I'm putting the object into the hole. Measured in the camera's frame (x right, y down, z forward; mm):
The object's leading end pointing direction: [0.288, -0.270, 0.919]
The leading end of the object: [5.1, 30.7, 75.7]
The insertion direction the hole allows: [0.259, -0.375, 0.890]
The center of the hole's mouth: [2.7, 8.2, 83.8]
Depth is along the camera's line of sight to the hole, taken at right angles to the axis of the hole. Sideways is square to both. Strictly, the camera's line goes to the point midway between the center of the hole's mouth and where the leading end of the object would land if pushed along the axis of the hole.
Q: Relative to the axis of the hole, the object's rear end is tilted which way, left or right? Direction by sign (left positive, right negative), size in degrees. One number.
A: +3
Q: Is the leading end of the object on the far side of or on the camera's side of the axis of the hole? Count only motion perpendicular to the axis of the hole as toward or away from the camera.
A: Far side
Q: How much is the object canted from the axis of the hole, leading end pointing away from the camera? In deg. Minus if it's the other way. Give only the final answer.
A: +5
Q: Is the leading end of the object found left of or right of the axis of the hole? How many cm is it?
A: 1.1 cm right
